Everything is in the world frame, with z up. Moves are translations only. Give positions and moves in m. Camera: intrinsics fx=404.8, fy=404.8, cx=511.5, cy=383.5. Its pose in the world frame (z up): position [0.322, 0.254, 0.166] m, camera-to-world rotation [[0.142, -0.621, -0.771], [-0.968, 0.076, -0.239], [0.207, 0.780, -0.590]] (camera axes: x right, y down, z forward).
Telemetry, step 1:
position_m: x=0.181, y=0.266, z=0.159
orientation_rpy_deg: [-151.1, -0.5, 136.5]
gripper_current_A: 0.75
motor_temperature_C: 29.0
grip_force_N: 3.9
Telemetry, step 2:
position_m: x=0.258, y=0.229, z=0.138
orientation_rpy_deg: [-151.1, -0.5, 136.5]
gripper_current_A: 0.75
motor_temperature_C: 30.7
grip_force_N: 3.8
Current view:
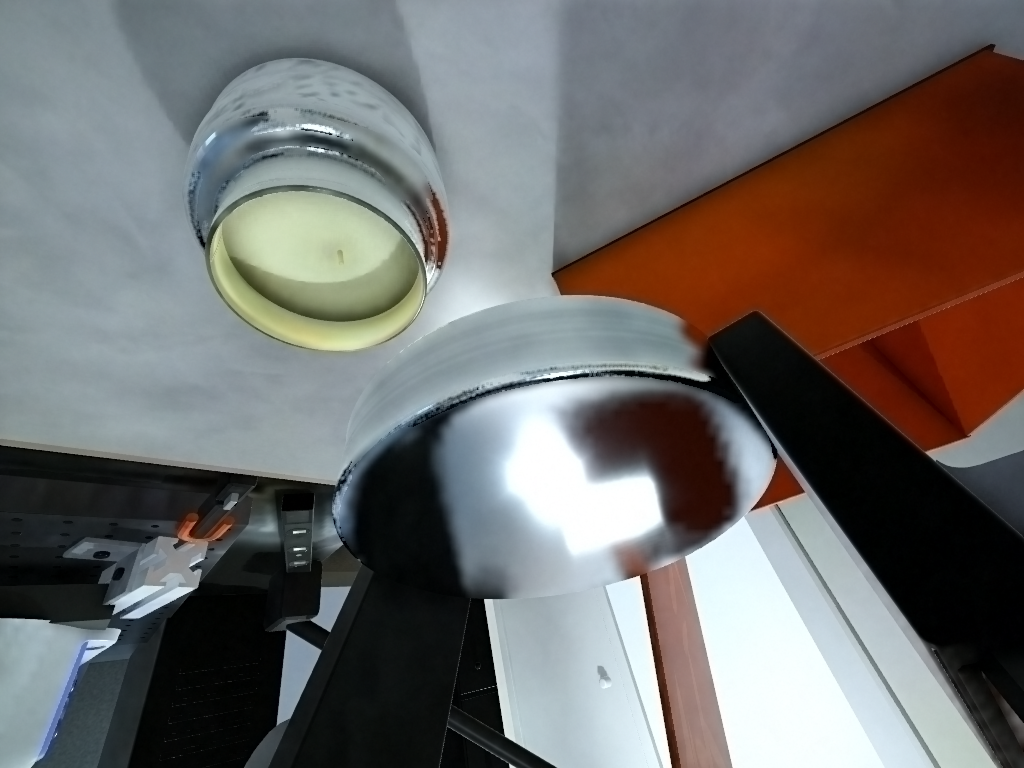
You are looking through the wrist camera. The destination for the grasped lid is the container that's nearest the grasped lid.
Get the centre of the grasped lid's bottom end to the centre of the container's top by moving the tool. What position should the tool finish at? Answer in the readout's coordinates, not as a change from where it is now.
x=0.236, y=0.272, z=0.063

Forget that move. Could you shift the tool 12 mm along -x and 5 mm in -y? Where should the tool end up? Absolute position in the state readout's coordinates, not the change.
x=0.246, y=0.224, z=0.138
